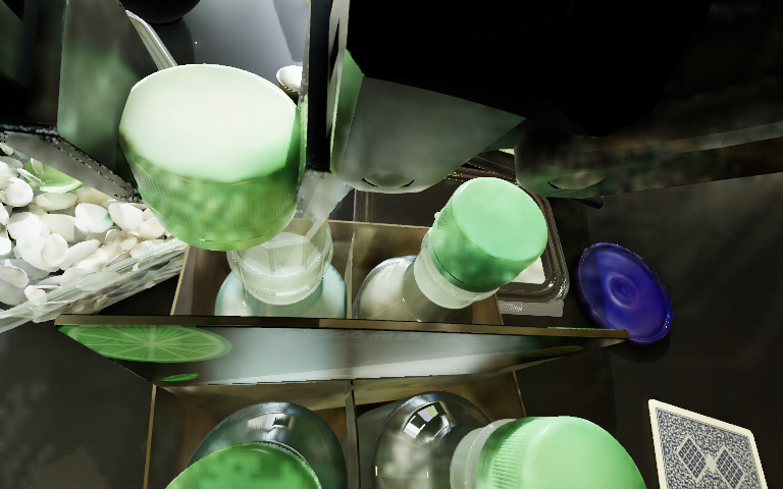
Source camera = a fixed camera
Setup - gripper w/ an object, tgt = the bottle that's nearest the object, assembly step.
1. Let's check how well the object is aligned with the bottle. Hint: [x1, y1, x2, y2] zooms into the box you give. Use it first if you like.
[30, 0, 390, 360]
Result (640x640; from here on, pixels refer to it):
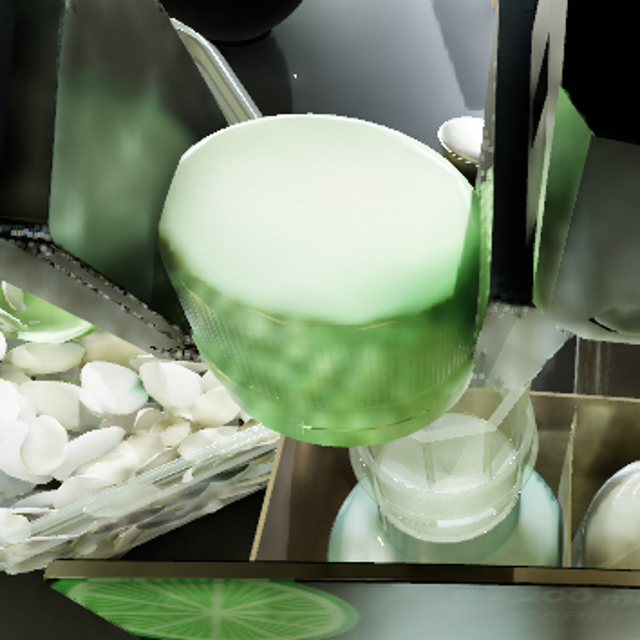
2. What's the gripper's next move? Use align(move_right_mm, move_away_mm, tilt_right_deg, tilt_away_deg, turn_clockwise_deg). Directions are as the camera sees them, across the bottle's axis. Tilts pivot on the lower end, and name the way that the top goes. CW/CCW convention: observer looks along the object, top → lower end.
align(8.8, 0.2, -4, -1, 0)
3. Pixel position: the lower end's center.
(353, 342)
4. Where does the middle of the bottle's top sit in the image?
(442, 366)
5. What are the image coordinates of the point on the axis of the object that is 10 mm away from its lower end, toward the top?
(344, 275)
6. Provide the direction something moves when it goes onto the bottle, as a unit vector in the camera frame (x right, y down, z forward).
[-0.24, 0.47, 0.85]
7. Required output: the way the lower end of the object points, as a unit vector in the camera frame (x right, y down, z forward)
[-0.30, 0.49, 0.82]
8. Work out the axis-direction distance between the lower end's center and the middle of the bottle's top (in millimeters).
6.6
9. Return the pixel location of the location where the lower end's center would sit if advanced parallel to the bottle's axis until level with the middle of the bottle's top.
(362, 376)
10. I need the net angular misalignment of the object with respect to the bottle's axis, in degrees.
4.0
